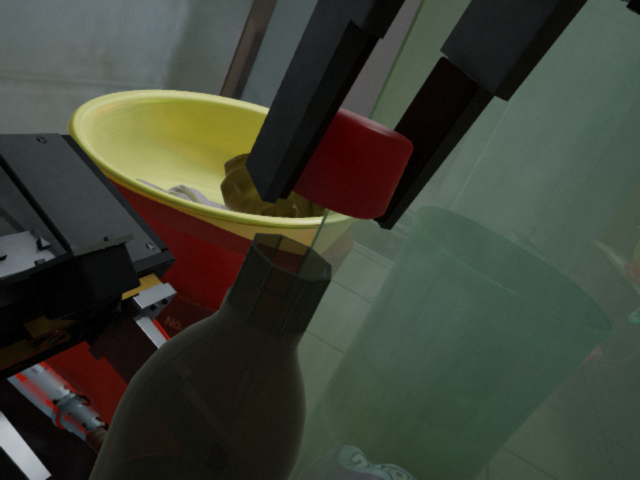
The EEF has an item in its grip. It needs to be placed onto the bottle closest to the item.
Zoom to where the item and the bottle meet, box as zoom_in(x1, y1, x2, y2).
zoom_in(160, 30, 410, 280)
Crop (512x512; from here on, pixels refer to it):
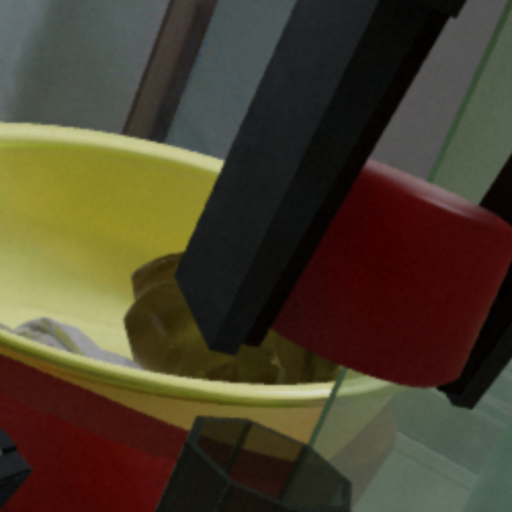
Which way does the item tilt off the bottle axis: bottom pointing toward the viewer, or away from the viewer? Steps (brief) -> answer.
Bottom at [345, 342]
20 mm back along its center line: [403, 202]
If it were straight, that would be at [410, 206]
The difference has a component of 1.6 px away from the viewer
At about 1.13 px/mm, that's 1.6 / 1.13 = 1.4 mm
Its back end leans asin(1.4 / 20) = 4° that way, so its bottom points toward the viewer
Answer: toward
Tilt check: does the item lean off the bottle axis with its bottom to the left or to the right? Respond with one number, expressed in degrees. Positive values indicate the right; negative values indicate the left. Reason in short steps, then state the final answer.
Bottom at [345, 342]
20 mm back along its center line: [403, 202]
If it were straight, that would be at [410, 206]
The difference has a component of 8.1 px to the left
At about 7.77 px/mm, that's 8.1 / 7.77 = 1.0 mm
Its back end leans asin(1.0 / 20) = 3° that way, so its bottom points to the right
Answer: 3
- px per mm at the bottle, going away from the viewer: 2.8
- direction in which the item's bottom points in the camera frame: [-0.37, 0.88, 0.28]
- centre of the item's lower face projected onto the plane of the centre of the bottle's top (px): [287, 463]
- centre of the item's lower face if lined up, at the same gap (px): [331, 339]
